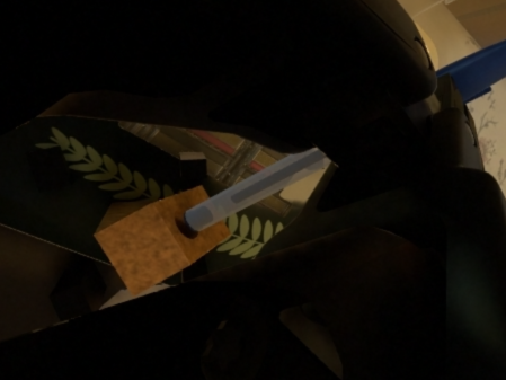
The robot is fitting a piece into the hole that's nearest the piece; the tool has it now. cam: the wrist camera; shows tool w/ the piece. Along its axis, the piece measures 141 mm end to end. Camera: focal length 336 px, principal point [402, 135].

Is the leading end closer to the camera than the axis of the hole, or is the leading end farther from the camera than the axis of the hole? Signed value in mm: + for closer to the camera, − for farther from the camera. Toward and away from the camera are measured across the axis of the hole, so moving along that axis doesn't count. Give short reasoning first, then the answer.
Leading end at [190, 222], hole at [186, 223]
Gap along the axis ≈ 3.1 mm
Pushed straight in, it lands at [183, 225]
Its miss has a component of 3.7 px closer to the camera
Scale that way ≈ 1.72 px/mm
Offset = 3.7 / 1.72 = 2.2 mm
Answer: 2.2

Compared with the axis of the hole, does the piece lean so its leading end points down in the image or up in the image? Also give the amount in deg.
1 deg up

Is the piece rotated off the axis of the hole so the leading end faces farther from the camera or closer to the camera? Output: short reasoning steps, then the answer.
If it were straight, the piece would be seen about 57° from end-on
It's seen about 40° from end-on
Its tail end leans 57 - 40 = 17° closer to the camera, so its leading end points farther from the camera
Answer: farther
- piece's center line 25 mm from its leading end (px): [236, 198]
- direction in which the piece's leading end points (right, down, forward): [-0.86, 0.43, 0.27]
